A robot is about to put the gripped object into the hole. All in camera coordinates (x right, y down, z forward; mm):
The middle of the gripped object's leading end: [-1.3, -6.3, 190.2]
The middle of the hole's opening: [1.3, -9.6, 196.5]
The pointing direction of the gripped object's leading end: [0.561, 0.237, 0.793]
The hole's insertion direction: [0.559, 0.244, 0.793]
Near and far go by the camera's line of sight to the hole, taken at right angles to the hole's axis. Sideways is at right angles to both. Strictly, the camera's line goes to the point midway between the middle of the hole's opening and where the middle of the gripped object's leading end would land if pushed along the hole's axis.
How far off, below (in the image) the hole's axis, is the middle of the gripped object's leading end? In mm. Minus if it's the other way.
3.8

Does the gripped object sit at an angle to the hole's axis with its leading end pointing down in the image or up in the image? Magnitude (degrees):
0°

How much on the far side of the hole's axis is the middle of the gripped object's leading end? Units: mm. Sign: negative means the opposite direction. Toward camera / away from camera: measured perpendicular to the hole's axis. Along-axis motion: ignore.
-3.3
